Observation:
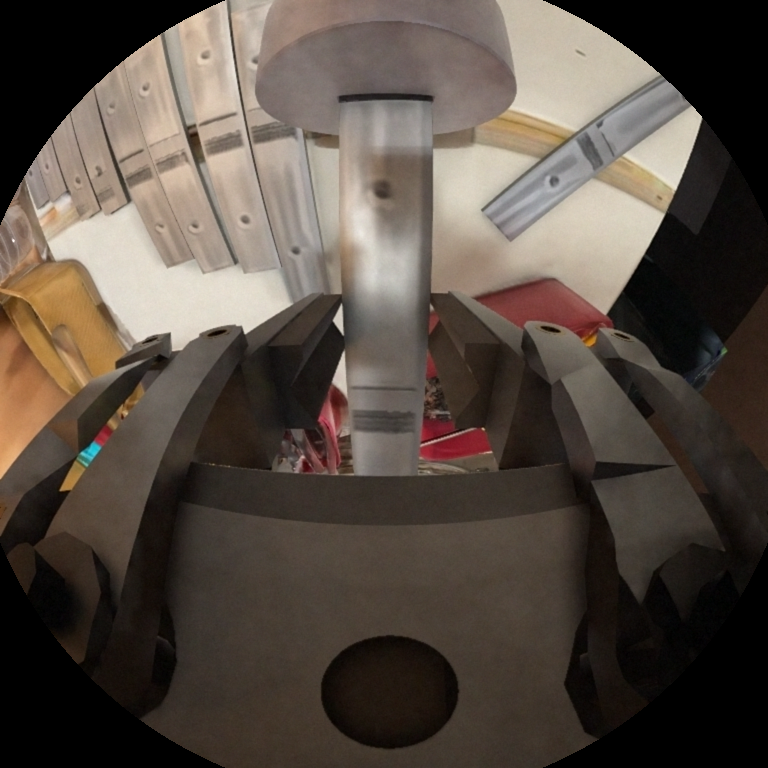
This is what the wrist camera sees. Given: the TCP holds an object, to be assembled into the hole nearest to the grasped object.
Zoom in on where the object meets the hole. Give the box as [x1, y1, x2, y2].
[170, 80, 560, 470]
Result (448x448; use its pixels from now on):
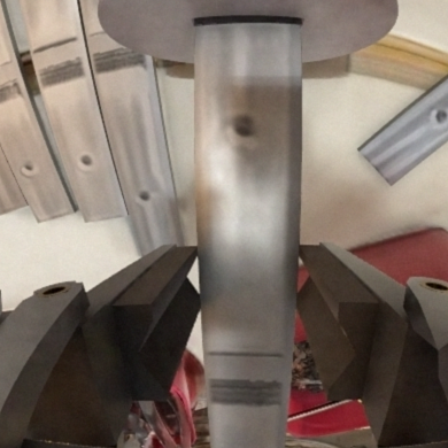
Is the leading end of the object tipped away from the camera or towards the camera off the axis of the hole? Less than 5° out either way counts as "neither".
neither
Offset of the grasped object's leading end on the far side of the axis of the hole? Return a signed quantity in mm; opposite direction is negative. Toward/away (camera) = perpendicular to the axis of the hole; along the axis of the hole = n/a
3
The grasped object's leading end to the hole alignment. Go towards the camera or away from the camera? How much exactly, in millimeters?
3 mm towards
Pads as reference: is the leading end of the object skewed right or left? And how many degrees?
1° right
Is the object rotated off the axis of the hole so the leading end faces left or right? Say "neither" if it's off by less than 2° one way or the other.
neither
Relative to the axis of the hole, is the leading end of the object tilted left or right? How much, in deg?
1° right
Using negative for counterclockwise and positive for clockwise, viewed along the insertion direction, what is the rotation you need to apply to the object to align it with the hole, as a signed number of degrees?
+3°
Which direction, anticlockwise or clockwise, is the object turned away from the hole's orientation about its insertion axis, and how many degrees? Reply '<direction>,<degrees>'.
anticlockwise,3
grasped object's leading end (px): (248, 26)
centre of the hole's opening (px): (248, 19)
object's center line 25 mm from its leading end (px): (248, 91)
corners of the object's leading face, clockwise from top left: (194, 26), (301, 24), (299, 31), (197, 32)
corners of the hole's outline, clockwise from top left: (190, 17), (305, 17), (302, 26), (193, 26)
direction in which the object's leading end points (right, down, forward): [0.00, -0.89, -0.46]
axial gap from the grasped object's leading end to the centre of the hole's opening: 1 mm
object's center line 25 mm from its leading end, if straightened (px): (248, 91)
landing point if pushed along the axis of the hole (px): (247, 23)
